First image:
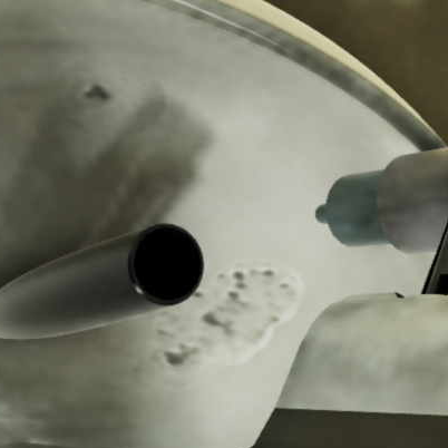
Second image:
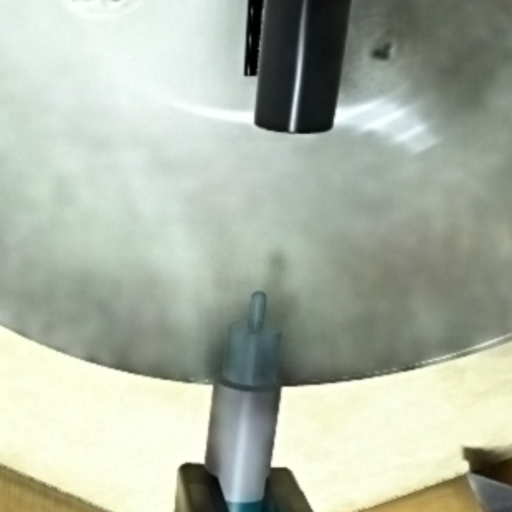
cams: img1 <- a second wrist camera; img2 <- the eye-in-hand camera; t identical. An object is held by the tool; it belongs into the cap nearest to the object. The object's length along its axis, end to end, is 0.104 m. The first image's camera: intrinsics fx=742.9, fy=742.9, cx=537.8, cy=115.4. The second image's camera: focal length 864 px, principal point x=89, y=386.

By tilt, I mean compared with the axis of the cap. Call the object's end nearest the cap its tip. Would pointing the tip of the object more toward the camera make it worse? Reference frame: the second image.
No

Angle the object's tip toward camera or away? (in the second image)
toward

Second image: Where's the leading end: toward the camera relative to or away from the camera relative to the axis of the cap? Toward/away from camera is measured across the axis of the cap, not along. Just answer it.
Away

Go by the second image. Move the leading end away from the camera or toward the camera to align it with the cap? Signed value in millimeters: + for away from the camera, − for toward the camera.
-1.8

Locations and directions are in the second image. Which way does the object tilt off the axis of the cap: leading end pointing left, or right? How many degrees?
Right, 1 degree
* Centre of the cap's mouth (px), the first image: x=168, y=263
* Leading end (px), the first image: x=318, y=214
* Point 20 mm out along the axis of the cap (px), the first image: x=260, y=234
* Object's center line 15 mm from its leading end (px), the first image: x=401, y=204
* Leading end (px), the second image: x=259, y=290
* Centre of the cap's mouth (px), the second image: x=292, y=126
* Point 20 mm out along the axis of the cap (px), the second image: x=278, y=248
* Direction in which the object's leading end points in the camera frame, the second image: [0.06, -0.95, -0.32]
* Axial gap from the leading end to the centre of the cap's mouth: 28.3 mm
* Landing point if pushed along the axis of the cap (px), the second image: x=278, y=123
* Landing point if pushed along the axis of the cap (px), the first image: x=185, y=256
